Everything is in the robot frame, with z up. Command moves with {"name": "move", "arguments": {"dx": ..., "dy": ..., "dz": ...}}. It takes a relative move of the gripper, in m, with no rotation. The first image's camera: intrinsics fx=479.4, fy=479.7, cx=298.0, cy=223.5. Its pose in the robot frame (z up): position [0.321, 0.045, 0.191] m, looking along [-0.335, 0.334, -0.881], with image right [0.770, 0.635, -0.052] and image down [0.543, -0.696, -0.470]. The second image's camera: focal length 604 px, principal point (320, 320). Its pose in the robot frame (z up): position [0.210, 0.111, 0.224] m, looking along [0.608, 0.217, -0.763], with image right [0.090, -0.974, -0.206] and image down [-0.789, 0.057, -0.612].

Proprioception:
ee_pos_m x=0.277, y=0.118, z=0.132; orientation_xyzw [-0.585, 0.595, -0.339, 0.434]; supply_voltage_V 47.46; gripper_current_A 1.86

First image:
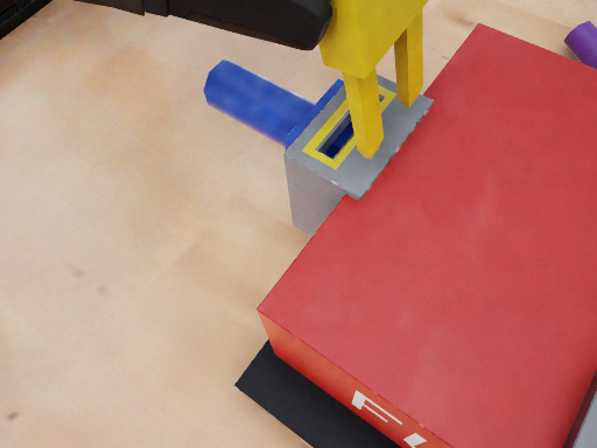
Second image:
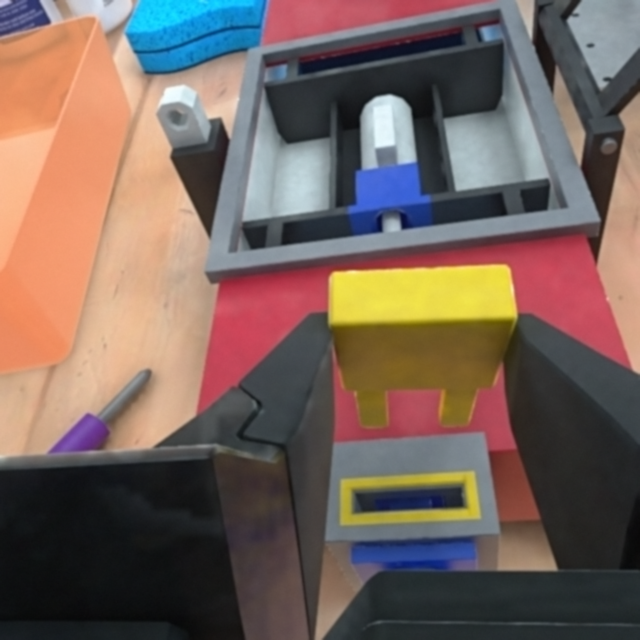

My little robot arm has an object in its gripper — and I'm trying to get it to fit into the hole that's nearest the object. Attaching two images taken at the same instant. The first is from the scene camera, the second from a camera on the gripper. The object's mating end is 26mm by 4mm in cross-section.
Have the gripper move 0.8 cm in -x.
{"name": "move", "arguments": {"dx": -0.008, "dy": 0.000, "dz": 0.000}}
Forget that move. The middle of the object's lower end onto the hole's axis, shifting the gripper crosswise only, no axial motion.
{"name": "move", "arguments": {"dx": -0.015, "dy": 0.002, "dz": 0.000}}
